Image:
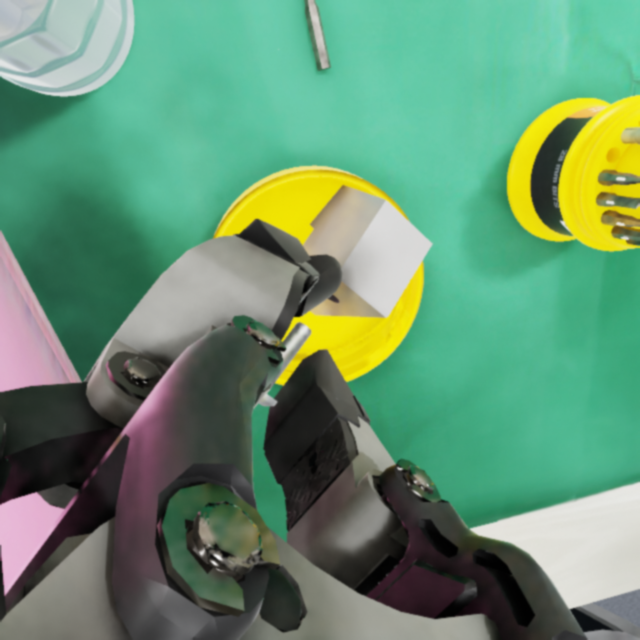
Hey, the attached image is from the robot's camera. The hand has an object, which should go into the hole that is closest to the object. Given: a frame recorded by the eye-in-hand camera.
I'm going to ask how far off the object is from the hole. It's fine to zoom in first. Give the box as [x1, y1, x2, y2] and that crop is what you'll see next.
[260, 260, 380, 380]
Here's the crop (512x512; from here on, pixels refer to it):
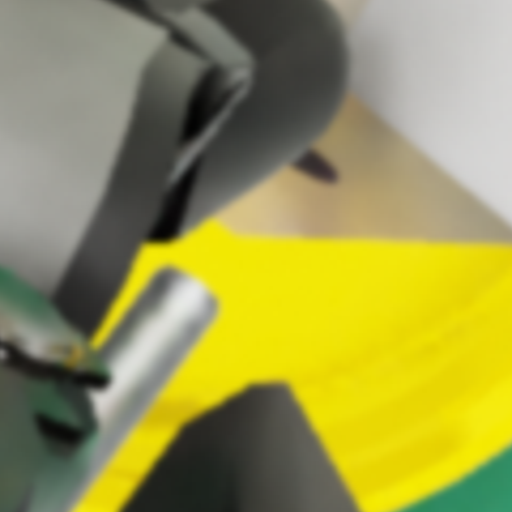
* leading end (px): (193, 283)
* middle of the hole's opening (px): (297, 155)
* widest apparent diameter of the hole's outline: 97 px
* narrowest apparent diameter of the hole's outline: 26 px
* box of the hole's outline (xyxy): [256, 125, 338, 183]
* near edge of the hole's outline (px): (305, 143)
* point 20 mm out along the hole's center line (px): (130, 412)
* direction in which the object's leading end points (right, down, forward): [0.58, -0.79, 0.19]
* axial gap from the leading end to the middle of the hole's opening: 12 mm
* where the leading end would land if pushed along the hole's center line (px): (294, 129)
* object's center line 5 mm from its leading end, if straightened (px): (149, 351)
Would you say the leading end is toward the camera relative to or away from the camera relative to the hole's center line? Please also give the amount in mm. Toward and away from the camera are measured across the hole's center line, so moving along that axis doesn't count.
toward, 5 mm
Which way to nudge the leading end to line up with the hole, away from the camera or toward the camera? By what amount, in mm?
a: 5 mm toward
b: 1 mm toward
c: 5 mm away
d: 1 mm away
c
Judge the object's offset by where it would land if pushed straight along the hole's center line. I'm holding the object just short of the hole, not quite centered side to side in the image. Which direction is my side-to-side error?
Leftward.
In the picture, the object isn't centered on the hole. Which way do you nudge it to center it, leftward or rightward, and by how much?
Rightward, 1 mm
